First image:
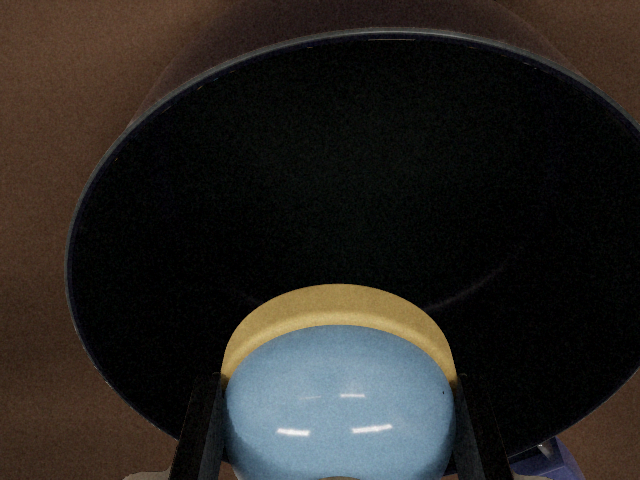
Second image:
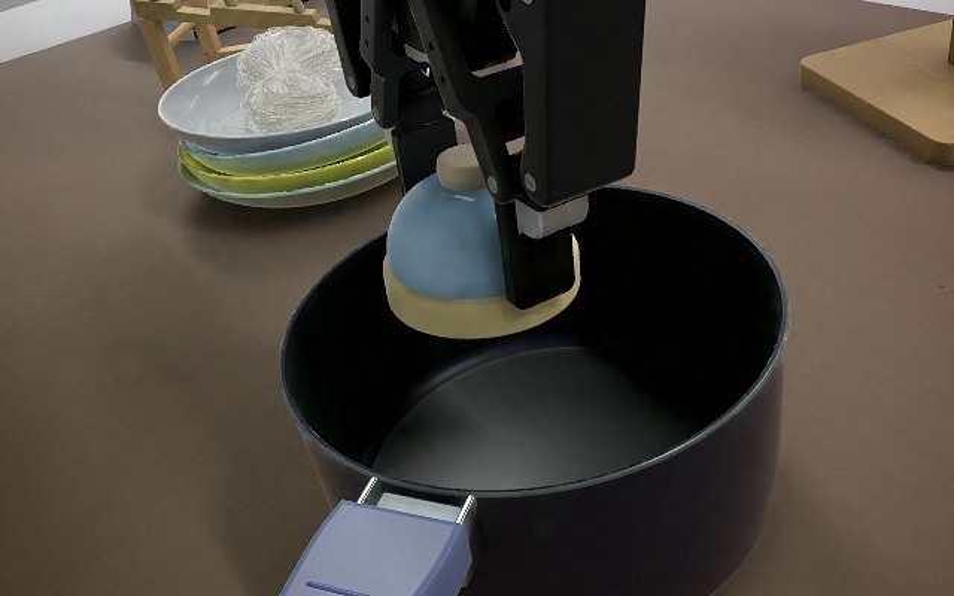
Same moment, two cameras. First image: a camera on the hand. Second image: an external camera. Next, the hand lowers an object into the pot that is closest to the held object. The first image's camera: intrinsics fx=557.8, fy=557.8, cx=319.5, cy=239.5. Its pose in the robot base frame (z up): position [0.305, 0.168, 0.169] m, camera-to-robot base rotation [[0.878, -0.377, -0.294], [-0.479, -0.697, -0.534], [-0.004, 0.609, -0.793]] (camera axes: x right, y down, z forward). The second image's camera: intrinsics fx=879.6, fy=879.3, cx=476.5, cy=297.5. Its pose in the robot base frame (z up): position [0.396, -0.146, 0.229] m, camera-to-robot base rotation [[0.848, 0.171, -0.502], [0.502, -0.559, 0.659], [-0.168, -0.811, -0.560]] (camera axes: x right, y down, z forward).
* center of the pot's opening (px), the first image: x=369, y=329
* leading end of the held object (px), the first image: x=337, y=372
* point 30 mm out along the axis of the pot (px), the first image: x=377, y=419
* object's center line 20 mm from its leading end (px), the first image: x=338, y=430
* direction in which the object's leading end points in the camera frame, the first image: [0.02, -0.54, 0.84]
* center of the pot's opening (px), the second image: x=524, y=305
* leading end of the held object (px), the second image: x=483, y=285
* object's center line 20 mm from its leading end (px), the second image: x=477, y=232
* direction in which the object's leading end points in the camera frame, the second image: [0.10, 0.85, 0.52]
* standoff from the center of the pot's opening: 8 mm
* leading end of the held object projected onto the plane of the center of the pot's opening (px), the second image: x=487, y=305
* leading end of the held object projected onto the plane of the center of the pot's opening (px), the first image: x=336, y=350
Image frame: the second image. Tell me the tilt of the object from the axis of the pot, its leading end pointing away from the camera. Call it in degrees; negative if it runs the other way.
-3
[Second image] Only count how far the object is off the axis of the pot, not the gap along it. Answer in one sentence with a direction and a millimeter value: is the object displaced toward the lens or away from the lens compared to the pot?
It is displaced 4 mm away from the lens.
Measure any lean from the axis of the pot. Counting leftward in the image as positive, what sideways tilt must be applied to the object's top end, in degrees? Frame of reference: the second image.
4°
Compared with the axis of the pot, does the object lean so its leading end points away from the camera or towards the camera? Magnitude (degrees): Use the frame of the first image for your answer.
5 degrees away
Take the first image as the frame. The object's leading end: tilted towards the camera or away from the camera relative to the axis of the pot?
away
